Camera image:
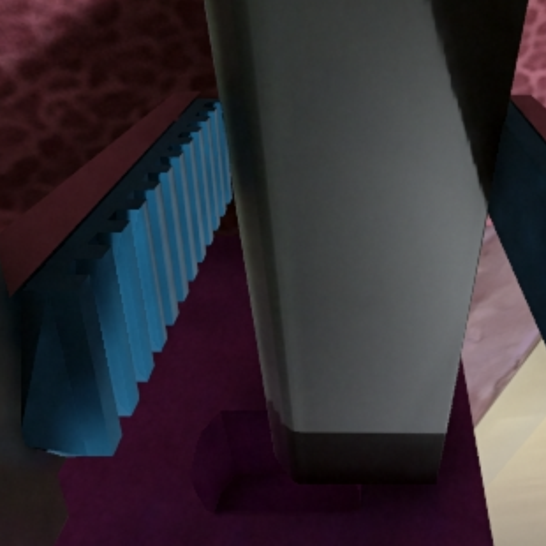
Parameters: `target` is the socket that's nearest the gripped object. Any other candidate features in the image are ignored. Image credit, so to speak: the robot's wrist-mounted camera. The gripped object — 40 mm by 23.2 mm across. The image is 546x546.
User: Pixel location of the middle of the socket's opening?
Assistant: (277, 457)
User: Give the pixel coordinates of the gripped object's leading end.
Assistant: (354, 437)
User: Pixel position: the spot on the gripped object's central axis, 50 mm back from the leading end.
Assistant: (355, 310)
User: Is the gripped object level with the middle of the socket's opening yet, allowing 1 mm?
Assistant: Yes
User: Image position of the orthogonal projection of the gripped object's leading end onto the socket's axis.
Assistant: (277, 457)
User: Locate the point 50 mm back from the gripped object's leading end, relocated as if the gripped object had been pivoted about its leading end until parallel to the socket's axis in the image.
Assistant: (354, 311)
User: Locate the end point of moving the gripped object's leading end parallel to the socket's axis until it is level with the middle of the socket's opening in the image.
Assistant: (354, 437)
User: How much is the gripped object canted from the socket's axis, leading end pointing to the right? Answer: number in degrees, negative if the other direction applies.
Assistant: 0
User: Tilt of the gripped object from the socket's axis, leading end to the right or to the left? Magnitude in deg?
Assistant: 0°
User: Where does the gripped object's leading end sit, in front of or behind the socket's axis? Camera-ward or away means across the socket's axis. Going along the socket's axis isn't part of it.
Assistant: Behind
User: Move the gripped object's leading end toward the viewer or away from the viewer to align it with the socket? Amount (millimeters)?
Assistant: Toward, 2.3 mm
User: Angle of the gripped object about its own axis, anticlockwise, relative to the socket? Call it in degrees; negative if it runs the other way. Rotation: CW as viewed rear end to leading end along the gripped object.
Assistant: -1
